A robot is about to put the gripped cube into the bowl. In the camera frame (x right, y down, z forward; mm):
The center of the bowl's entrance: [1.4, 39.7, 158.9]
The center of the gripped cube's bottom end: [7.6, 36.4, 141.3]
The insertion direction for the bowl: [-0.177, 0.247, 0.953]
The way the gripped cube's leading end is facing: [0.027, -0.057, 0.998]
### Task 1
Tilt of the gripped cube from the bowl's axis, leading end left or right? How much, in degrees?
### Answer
Right, 11°

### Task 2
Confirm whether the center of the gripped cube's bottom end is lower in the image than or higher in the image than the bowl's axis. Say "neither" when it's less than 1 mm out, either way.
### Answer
Lower

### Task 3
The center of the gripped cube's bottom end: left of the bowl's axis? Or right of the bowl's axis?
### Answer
Right

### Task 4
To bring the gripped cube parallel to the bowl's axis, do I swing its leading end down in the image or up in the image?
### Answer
Down
